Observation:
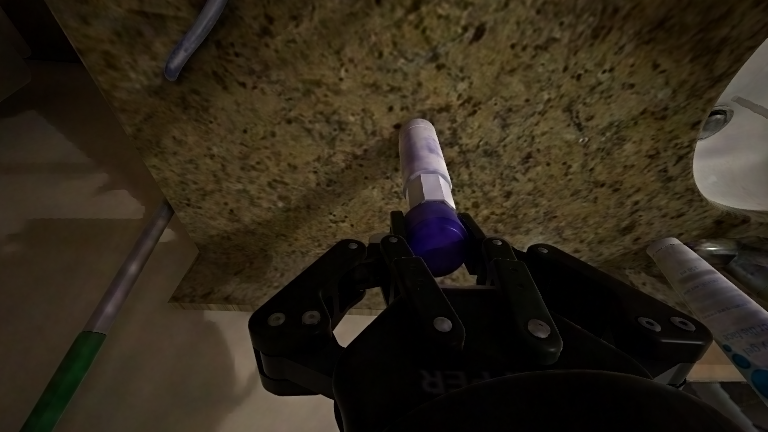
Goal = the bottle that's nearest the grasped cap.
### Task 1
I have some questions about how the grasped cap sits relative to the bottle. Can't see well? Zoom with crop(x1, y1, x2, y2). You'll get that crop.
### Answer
crop(370, 160, 510, 300)
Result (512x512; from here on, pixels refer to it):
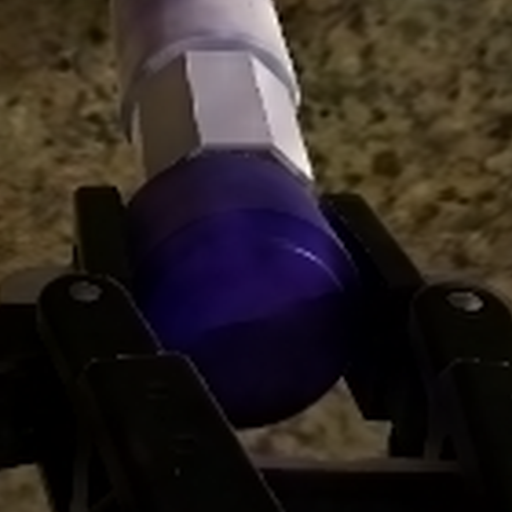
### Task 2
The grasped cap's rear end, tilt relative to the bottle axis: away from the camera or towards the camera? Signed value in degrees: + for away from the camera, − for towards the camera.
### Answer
-21
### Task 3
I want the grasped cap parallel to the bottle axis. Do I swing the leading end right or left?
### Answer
Right
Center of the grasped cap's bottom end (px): (214, 249)
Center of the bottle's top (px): (226, 207)
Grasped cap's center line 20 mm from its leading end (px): (237, 304)
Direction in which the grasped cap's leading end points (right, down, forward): [-0.02, -0.38, 0.93]
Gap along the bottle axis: 9.4 mm
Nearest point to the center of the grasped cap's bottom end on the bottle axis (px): (233, 245)
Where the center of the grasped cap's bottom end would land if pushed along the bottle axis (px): (208, 211)
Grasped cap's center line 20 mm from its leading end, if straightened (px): (230, 341)
